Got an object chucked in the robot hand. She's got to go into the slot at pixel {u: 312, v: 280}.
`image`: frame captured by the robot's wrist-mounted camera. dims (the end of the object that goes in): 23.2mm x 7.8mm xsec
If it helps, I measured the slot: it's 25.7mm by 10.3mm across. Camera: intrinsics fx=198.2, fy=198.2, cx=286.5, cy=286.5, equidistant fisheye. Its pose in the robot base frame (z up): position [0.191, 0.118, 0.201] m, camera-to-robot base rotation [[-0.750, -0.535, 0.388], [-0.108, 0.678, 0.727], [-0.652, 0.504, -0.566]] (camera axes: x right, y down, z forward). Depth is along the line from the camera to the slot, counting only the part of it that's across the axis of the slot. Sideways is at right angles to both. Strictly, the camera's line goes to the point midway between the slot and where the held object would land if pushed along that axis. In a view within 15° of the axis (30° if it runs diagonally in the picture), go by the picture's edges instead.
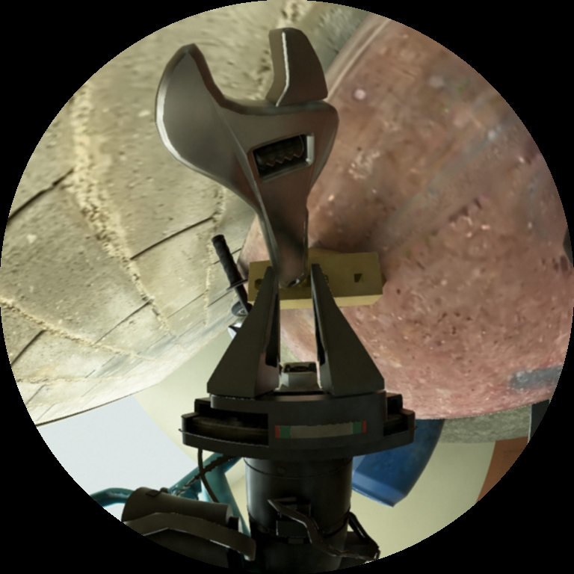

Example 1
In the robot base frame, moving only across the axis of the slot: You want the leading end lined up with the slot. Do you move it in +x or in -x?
-x
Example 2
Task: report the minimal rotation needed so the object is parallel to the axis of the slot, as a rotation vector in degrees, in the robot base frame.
[-6, 3, 4]
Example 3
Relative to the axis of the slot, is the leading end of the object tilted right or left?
left
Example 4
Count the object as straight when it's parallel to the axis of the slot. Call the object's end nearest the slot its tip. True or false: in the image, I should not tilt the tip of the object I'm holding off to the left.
True
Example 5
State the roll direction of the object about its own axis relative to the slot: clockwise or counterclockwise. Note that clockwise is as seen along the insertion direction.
counterclockwise
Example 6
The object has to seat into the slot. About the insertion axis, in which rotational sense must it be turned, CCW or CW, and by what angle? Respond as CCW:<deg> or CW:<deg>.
CW:25
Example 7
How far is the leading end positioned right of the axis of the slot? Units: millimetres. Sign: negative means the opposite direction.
-15
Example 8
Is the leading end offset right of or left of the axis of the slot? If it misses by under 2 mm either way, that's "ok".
left
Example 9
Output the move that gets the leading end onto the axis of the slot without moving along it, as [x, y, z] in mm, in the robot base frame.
[-11.0, -5.3, -9.5]
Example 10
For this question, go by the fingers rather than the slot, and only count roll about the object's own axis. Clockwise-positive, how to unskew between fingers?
+23°
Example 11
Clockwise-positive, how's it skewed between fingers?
-23°
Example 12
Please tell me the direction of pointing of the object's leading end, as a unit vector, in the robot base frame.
[0.16, 0.88, -0.45]
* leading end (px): (294, 283)
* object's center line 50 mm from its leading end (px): (290, 257)
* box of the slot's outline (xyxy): [297, 274, 328, 287]
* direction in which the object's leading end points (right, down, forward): [0.08, 0.28, 0.96]
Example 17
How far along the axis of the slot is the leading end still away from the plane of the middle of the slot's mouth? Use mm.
Can't tell exactly at this size: probably 0 to 5 mm. A closer look would help.
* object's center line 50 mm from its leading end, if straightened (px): (278, 260)
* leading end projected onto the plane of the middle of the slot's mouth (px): (294, 283)
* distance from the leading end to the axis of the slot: 15 mm
